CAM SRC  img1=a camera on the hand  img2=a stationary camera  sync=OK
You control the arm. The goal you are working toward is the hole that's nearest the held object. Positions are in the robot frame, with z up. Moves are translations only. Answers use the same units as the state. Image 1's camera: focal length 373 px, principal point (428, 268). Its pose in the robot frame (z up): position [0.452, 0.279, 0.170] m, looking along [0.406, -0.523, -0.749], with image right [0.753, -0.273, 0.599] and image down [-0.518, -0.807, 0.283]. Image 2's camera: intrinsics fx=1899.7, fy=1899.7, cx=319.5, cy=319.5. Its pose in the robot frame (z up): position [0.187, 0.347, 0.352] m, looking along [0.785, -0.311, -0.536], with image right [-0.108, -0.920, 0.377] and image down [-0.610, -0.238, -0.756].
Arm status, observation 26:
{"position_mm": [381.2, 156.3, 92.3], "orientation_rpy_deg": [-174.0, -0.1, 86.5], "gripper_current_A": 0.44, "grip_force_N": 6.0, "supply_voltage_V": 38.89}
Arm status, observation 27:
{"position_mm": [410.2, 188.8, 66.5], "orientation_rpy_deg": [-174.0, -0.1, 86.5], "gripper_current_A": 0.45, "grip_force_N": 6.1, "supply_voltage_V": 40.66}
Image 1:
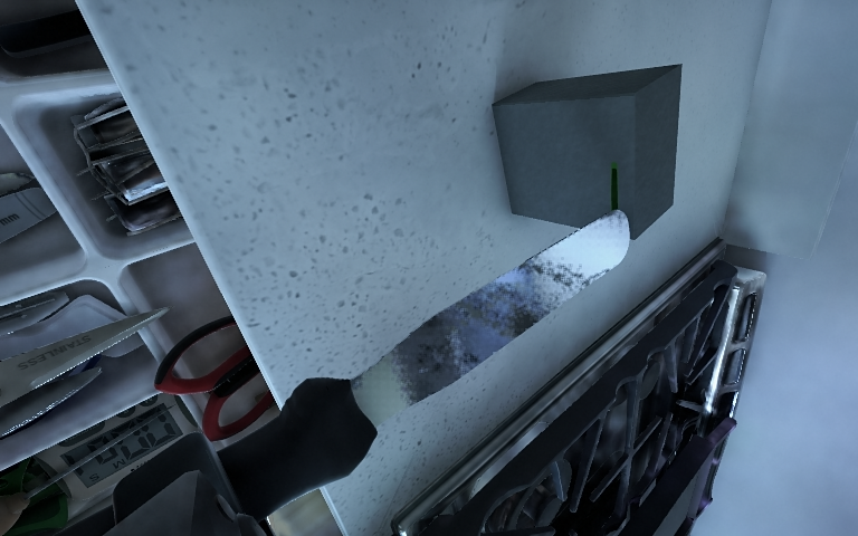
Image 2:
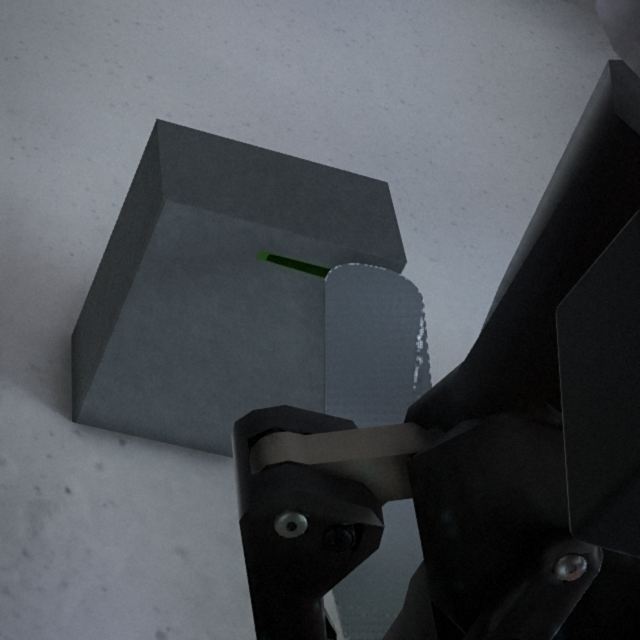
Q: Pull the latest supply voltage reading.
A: 40.66 V
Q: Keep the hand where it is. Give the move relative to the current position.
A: [0.0, 0.0, 0.0]
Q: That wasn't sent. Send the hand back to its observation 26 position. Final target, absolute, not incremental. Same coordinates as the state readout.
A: [381.2, 156.3, 92.3]
